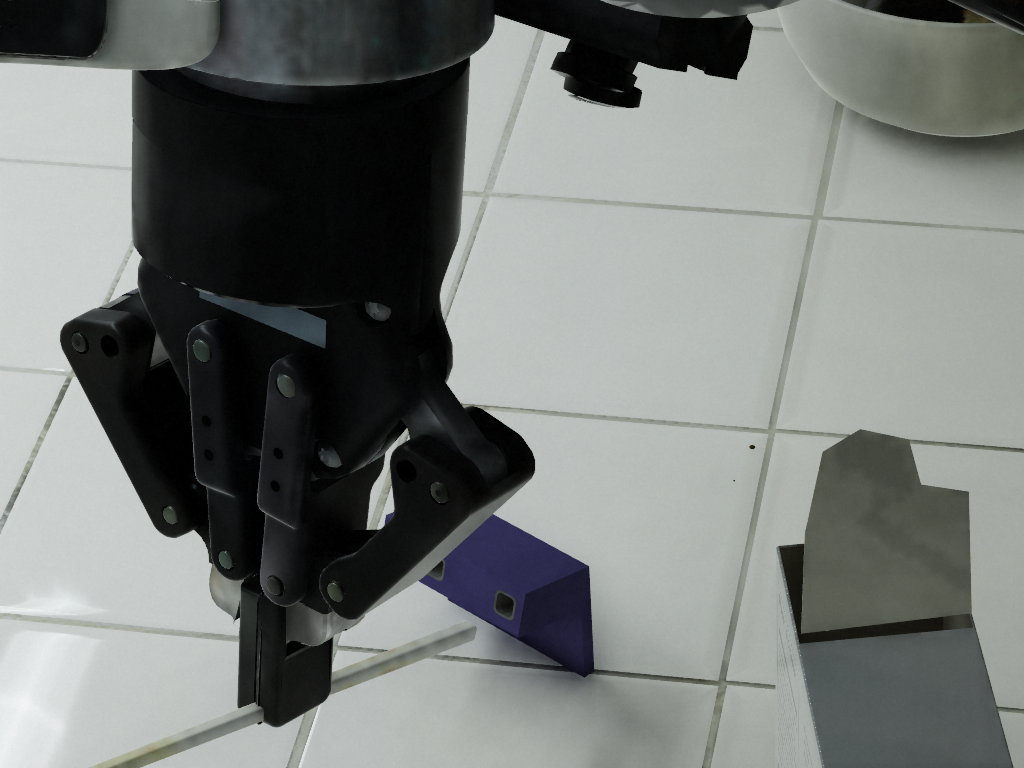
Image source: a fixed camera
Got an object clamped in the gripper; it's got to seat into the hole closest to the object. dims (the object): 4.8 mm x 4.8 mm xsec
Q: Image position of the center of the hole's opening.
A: (504, 605)
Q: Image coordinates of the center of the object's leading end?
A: (468, 630)
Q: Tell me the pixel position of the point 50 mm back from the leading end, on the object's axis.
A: (353, 675)
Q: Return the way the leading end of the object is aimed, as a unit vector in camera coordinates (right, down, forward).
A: [0.58, -0.17, 0.80]
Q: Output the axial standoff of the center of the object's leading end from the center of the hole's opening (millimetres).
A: 16.2 mm
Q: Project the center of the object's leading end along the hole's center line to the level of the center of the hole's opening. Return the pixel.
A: (508, 613)
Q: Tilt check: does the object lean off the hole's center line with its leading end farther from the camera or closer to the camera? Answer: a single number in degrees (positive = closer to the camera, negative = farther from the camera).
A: -6.6
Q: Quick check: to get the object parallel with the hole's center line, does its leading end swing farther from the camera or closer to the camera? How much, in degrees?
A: closer, 6.6 deg
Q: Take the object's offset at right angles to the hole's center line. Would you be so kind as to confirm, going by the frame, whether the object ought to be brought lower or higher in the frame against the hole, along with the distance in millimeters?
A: Higher, 2.3 mm
